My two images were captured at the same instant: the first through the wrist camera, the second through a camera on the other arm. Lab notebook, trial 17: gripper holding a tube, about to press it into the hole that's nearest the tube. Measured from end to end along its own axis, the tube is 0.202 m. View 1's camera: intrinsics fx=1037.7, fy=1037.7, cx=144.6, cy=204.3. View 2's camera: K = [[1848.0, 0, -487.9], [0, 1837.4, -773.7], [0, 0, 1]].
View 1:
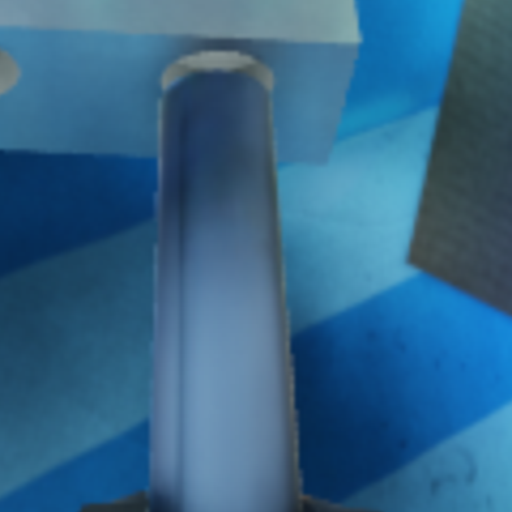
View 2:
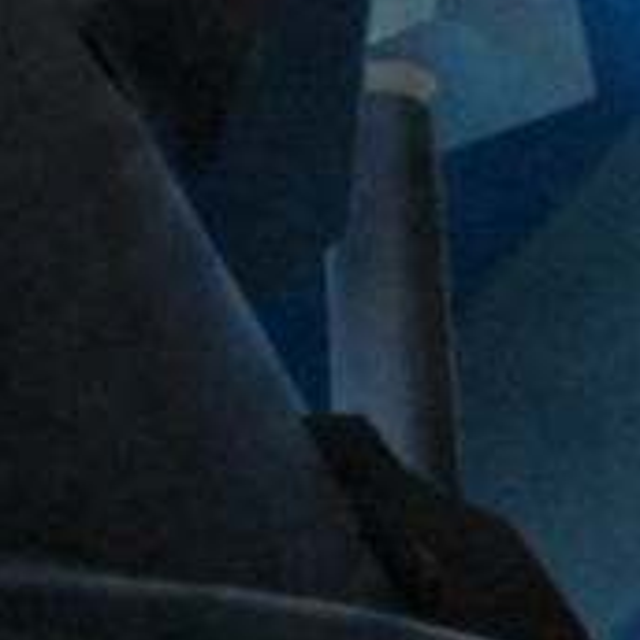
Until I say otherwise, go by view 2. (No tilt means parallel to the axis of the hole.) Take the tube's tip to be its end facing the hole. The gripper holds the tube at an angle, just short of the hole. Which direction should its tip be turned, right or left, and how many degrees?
Left, 4 degrees
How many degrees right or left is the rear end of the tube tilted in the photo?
4° left.
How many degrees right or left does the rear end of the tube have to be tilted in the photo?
4° right.
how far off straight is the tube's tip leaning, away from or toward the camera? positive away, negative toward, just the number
+3°
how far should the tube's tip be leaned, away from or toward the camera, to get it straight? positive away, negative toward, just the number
-3°
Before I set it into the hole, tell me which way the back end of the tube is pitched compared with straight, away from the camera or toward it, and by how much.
Toward the camera by 3°
